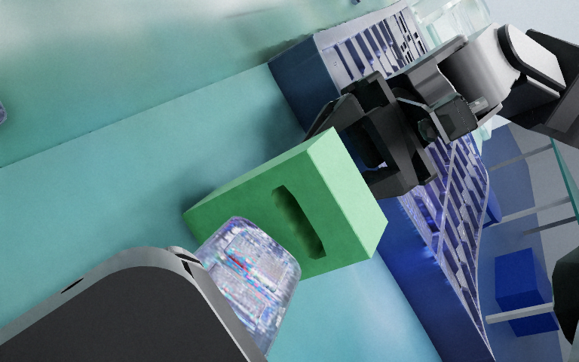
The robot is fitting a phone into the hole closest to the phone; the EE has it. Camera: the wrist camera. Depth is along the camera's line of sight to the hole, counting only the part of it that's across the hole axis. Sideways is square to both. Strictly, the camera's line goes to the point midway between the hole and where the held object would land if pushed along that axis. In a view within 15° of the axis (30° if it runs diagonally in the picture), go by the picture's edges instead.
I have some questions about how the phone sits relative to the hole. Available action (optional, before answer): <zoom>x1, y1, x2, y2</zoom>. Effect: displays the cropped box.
<zoom>170, 150, 370, 350</zoom>
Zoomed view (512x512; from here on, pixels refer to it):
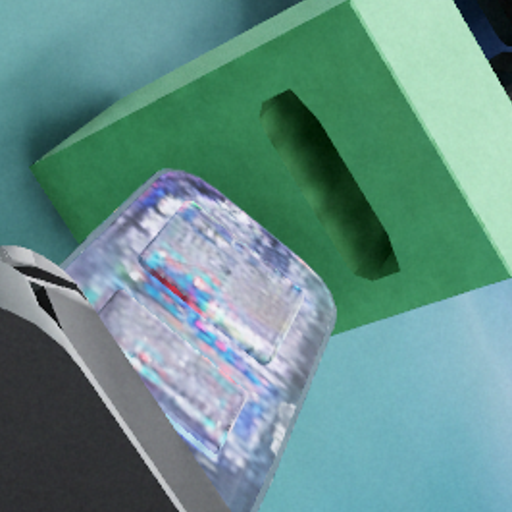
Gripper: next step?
Tilt the phone's tail end 4 degrees left and 11 degrees farther from the camera, pivoting on its leading end. Roll it 21 degrees clockwise, as seen from its tail end. Shift the phone 6.2 mm right and 4.9 mm closer to the camera. Then guide it straight in.
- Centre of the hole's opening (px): (329,188)
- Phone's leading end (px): (249,237)
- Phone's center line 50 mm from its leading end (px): (163,365)
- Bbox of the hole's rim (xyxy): [259, 93, 396, 279]
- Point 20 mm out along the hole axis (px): (292,232)
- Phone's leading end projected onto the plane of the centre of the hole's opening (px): (297,183)
